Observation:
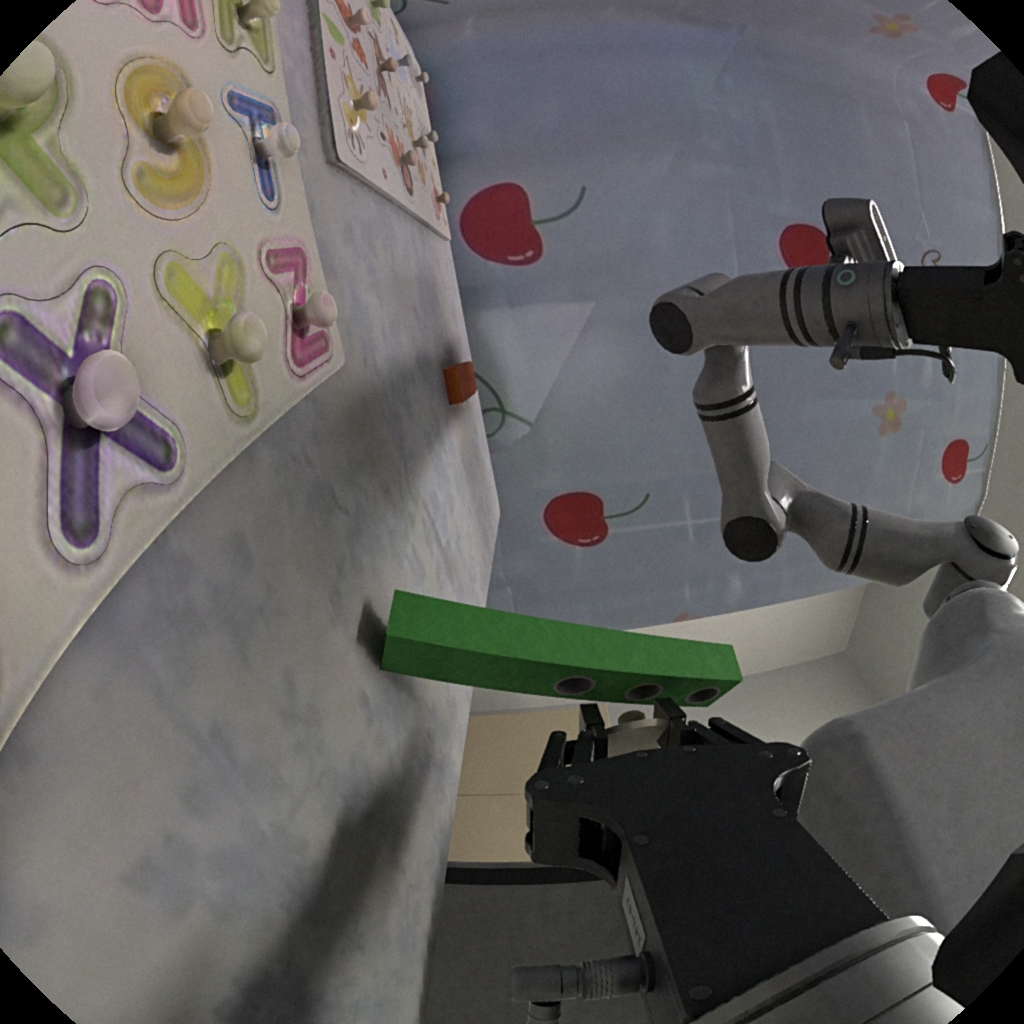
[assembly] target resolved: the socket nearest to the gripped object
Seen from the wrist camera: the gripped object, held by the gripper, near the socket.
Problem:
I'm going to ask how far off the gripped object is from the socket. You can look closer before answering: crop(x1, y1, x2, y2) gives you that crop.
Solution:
crop(580, 650, 700, 770)
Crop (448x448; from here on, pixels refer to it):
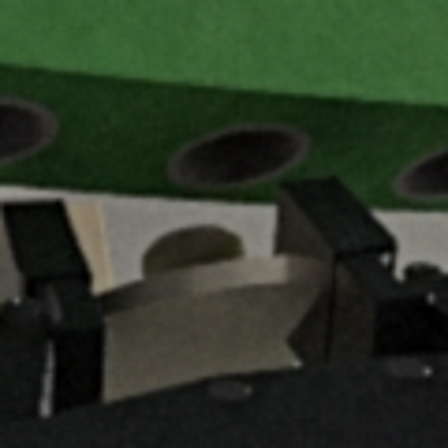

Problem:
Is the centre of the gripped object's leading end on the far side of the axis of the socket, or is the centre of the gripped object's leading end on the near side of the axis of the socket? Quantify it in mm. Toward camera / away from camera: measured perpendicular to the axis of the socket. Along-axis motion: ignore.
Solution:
3.1 mm to the far side

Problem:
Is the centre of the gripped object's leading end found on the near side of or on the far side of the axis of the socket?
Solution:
far side

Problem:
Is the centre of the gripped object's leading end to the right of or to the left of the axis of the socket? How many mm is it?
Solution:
7.2 mm left

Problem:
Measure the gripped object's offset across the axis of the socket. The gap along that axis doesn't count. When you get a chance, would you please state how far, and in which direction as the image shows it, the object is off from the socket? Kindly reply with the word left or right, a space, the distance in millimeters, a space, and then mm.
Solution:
left 7.2 mm

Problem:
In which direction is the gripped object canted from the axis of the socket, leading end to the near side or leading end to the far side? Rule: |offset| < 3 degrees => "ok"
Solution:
ok

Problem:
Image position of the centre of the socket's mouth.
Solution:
(238, 157)

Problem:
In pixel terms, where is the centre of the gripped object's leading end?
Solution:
(189, 234)

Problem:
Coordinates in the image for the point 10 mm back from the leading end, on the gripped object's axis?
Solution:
(200, 310)

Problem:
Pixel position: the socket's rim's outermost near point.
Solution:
(235, 131)

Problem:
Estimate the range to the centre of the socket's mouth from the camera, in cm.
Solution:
21.2 cm

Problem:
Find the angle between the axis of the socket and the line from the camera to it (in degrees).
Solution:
66

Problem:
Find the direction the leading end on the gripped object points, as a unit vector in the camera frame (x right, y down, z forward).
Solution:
[-0.01, -0.67, 0.74]

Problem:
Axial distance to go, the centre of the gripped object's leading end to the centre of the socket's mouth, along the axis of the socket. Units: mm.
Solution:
7.4 mm

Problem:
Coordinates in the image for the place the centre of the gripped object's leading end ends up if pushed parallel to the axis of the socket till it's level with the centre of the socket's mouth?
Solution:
(181, 179)
